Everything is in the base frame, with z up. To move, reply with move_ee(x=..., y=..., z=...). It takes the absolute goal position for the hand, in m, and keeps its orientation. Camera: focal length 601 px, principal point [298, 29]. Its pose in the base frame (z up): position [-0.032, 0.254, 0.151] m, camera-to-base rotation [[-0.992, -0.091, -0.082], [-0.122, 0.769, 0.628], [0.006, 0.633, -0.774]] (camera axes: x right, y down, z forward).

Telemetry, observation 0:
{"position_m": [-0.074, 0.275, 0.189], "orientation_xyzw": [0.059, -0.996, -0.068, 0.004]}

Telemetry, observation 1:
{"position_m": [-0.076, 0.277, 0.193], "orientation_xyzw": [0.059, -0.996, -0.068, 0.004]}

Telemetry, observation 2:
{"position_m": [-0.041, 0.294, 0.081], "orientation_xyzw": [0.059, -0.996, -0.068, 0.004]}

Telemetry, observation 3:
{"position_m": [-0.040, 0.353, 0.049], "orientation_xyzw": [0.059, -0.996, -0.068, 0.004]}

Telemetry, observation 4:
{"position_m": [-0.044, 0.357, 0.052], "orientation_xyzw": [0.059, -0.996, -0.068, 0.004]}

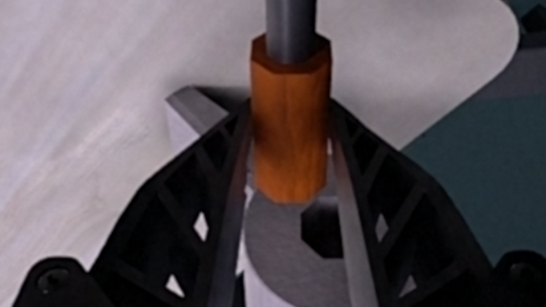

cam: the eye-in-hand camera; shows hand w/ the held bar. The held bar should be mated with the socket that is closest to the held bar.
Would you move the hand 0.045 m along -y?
move_ee(x=-0.044, y=0.312, z=0.052)
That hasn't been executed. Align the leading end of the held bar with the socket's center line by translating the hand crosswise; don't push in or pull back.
move_ee(x=-0.057, y=0.356, z=0.049)
